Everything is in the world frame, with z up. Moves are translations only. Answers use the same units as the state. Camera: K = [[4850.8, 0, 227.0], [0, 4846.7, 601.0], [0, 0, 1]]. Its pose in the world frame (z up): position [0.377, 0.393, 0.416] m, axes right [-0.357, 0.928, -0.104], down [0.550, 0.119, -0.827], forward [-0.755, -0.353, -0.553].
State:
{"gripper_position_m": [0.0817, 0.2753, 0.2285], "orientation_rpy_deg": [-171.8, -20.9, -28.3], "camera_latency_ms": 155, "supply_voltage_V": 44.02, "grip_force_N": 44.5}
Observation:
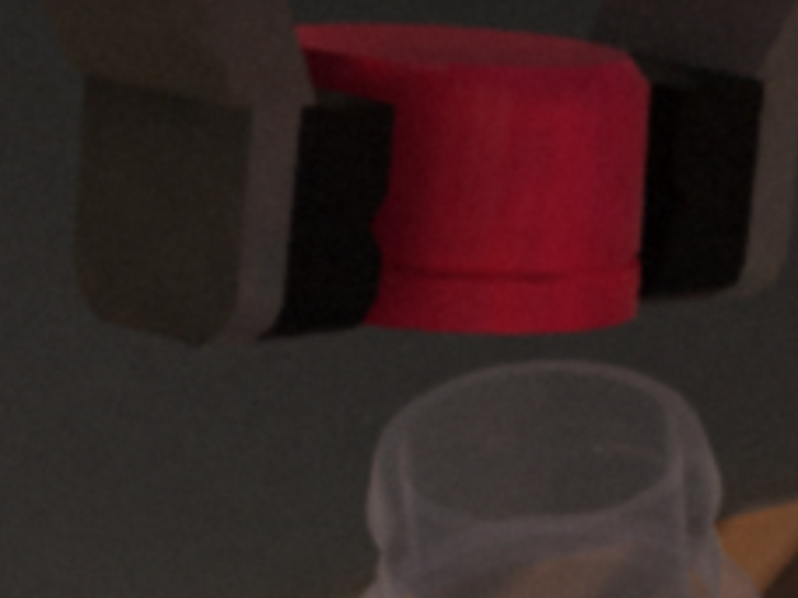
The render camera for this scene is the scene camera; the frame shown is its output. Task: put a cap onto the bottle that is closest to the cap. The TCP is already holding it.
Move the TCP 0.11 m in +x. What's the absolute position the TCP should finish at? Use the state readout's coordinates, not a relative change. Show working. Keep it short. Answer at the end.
Now at [0.0817, 0.2753, 0.2285]
Move by [0.1100, 0.0000, 0.0000]
x: 0.0817 + 0.1100 = 0.1917
y: 0.2753 + 0.0000 = 0.2753
z: 0.2285 + 0.0000 = 0.2285
So: [0.1917, 0.2753, 0.2285]
